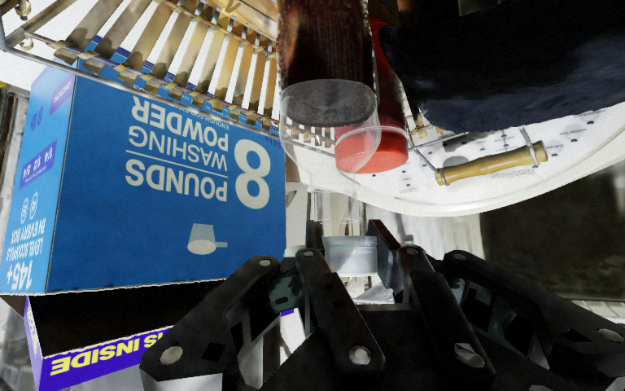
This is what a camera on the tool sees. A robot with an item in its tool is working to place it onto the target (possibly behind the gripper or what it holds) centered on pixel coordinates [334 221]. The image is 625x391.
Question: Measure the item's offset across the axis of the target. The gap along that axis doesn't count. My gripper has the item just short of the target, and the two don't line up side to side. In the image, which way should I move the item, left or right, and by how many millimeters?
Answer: Left, 6.5 mm
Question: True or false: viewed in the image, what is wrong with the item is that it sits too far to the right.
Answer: True
